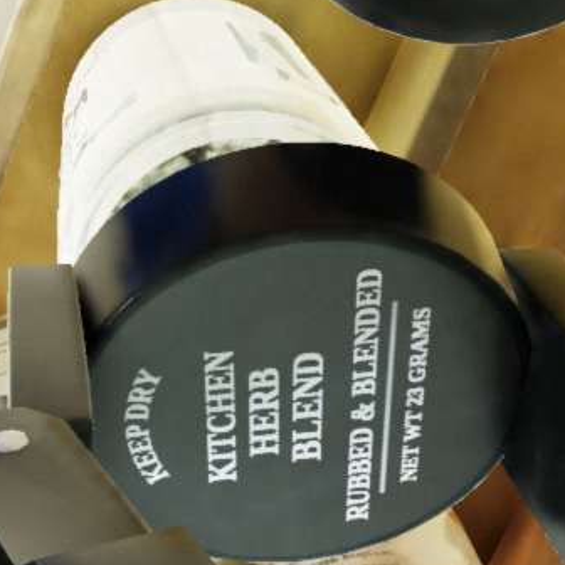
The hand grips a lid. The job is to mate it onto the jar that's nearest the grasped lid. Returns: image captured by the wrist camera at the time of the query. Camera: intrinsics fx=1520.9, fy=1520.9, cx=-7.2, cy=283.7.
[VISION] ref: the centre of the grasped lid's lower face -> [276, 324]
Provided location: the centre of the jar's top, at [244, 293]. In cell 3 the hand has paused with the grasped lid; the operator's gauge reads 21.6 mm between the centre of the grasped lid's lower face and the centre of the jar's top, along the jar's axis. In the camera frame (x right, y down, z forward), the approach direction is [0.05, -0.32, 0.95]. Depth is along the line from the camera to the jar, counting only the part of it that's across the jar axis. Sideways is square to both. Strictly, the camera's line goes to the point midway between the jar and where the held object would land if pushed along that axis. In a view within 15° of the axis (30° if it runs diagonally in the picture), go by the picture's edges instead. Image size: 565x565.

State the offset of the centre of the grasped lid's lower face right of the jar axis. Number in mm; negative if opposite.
2.3
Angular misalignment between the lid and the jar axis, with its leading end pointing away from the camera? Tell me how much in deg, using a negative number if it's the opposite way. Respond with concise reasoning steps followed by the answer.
If it were straight, the lid would be seen about 21° from end-on
It's seen about 42° from end-on
Its back end leans 42 - 21 = 21° away from the camera, so its leading end points towards the camera
Answer: -21
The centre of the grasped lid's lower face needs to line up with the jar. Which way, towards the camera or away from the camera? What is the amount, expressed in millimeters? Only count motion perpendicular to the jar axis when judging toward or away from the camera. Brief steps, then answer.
Leading end at [276, 324], jar at [244, 293]
Gap along the axis ≈ 21.6 mm
Pushed straight on, it lands at [255, 263]
Its miss has a component of 24.9 px towards the camera
Scale that way ≈ 7.57 px/mm
Offset = 24.9 / 7.57 = 3.3 mm
Answer: 3.3 mm away
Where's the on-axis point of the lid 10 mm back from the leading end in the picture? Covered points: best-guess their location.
[291, 386]
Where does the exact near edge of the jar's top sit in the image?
[189, 130]
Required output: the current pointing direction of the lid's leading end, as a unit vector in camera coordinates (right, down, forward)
[-0.02, -0.63, 0.77]
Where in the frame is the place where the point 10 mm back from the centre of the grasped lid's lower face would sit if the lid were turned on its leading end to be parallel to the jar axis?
[288, 357]
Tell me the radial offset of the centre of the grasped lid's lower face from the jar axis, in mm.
4.0
